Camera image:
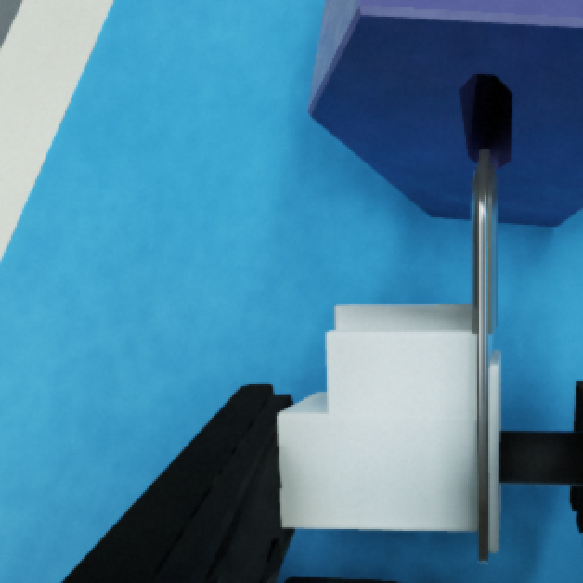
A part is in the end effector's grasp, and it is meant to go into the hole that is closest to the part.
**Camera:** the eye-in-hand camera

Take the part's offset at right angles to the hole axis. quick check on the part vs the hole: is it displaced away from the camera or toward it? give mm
toward the camera, 2.4 mm

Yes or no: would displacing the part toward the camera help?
No

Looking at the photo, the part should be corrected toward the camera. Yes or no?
No

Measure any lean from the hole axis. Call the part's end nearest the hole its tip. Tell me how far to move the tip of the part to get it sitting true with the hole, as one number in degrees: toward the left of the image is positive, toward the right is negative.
-6°

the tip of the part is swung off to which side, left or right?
left

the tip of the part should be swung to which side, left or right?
right

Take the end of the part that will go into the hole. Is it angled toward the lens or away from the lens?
Toward the lens

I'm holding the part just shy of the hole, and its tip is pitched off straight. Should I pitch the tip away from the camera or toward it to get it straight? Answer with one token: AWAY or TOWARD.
AWAY
